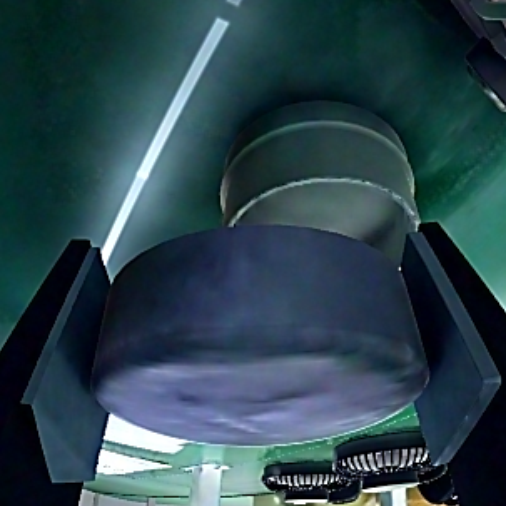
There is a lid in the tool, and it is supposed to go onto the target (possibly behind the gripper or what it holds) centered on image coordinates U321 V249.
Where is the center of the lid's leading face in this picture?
[258, 323]
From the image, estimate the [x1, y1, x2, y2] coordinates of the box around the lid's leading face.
[108, 224, 406, 376]
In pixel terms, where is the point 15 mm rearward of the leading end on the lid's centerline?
[260, 389]
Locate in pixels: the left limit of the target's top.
[220, 251]
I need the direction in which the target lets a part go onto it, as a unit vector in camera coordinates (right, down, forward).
[0.05, -0.64, 0.77]
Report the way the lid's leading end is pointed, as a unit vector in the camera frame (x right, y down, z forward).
[-0.02, -0.62, 0.78]
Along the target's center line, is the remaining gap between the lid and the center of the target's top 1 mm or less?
no
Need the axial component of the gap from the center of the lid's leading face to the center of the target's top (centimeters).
3.26
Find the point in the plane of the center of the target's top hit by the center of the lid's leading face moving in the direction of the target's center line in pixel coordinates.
[263, 210]
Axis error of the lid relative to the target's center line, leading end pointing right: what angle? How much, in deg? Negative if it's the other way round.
-4.3
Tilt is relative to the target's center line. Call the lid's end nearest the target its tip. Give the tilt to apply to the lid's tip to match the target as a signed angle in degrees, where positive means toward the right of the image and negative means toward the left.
+4.3°
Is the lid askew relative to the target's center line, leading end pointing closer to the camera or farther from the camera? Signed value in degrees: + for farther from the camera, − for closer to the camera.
0.9
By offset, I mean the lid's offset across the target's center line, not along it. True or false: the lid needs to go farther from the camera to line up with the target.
True
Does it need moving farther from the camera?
Yes.
